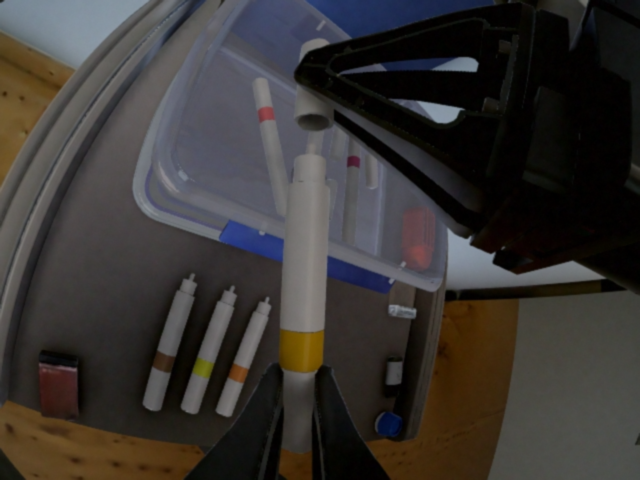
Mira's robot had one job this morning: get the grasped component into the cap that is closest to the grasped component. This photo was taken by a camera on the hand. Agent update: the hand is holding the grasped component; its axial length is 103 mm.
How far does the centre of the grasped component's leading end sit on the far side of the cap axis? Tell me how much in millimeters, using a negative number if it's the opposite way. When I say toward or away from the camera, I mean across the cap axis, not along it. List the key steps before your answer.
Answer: Leading end at [311, 143], cap at [313, 122]
Gap along the axis ≈ 8.0 mm
Pushed straight in, it lands at [312, 123]
Its miss has a component of 0.4 px to the far side
Scale that way ≈ 1.49 px/mm
Offset = 0.4 / 1.49 = 0.3 mm
Final answer: 0.3

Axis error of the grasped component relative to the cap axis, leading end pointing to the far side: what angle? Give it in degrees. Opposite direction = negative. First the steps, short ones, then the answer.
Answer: If it were straight, the grasped component would be seen about 62° from end-on
It's seen about 65° from end-on
Its back end leans 65 - 62 = 3° to the far side, so its leading end points to the near side
Final answer: -3

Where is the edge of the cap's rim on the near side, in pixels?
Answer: [314, 113]

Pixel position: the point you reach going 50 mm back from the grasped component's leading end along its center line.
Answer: [303, 295]

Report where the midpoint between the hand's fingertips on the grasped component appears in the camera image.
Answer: [299, 375]

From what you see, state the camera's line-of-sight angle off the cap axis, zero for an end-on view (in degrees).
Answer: 58°

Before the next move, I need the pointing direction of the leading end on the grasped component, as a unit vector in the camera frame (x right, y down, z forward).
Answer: [0.04, -0.99, 0.12]
